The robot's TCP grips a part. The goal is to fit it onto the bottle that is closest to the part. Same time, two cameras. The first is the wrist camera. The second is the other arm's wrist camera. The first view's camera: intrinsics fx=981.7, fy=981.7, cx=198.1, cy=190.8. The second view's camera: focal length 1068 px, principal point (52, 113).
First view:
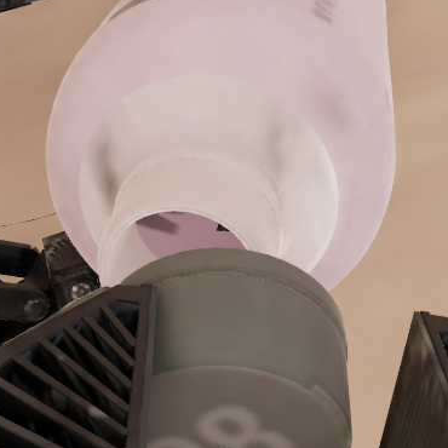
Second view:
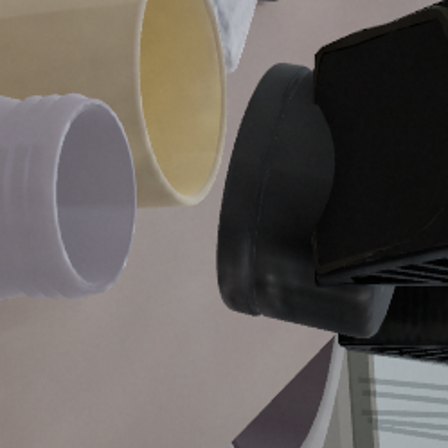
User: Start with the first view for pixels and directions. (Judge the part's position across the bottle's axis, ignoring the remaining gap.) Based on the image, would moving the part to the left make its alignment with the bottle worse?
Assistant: No
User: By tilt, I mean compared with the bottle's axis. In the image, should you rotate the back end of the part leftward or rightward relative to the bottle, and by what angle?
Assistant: Leftward, 9°
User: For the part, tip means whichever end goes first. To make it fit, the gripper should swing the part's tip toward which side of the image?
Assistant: Right
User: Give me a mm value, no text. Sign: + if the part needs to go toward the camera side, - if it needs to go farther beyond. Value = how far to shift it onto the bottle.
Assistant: -4
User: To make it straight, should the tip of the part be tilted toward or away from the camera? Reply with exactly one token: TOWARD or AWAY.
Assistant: AWAY
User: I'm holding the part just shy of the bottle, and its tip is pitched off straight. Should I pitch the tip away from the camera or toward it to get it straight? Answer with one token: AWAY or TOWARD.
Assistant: AWAY
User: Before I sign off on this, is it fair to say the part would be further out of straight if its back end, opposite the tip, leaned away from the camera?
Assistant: Yes
